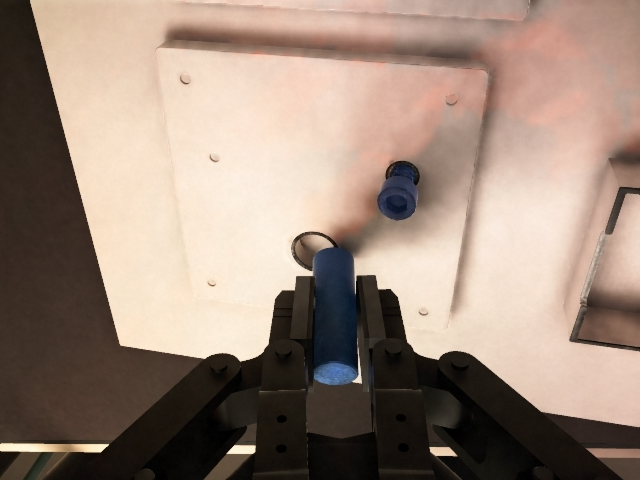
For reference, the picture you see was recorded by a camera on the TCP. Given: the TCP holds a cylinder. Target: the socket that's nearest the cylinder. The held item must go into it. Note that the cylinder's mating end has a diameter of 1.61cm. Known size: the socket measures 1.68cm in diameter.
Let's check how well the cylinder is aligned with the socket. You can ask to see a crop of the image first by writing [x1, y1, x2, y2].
[200, 170, 440, 410]
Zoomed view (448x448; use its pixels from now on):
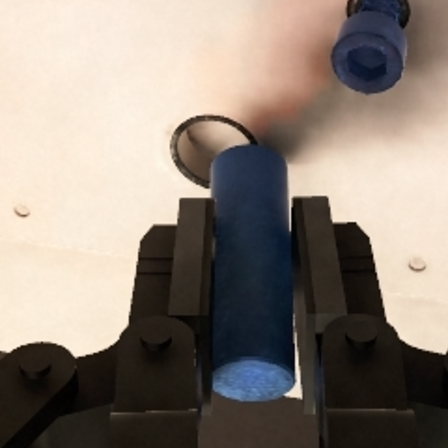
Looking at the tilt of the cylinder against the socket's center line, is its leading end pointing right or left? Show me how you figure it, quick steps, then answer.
Leading end at (249, 168)
30 mm back along its center line: (250, 290)
If it were straight, that would be at (219, 263)
The difference has a component of 38.5 px right
At about 5.37 px/mm, that's 38.5 / 5.37 = 7.2 mm
Its tail end leans asin(7.2 / 30) = 14° that way, so its leading end points left
=> Left
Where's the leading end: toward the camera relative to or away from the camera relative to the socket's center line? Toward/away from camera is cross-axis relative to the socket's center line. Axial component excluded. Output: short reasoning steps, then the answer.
Leading end at (249, 168), socket at (215, 153)
Gap along the axis ≈ 5.7 mm
Pushed straight in, it lands at (254, 152)
Its miss has a component of 13.7 px toward the camera
Scale that way ≈ 3.76 px/mm
Offset = 13.7 / 3.76 = 3.6 mm
=> Toward
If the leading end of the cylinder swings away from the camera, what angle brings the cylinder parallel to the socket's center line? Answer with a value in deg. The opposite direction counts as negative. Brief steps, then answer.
Leading end at (249, 168)
30 mm back along its center line: (250, 290)
If it were straight, that would be at (219, 263)
The difference has a component of 20.3 px away from the camera
At about 3.93 px/mm, that's 20.3 / 3.93 = 5.2 mm
Its tail end leans asin(5.2 / 30) = 10° that way, so its leading end points toward the camera
=> 10
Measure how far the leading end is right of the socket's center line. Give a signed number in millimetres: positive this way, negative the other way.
7.7
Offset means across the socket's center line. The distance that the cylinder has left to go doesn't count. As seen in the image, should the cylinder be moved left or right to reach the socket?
Left
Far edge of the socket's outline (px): (205, 182)
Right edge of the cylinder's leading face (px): (287, 173)
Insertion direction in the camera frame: [0.20, -0.56, 0.80]
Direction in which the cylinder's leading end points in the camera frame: [0.01, -0.74, 0.67]
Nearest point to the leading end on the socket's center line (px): (209, 169)
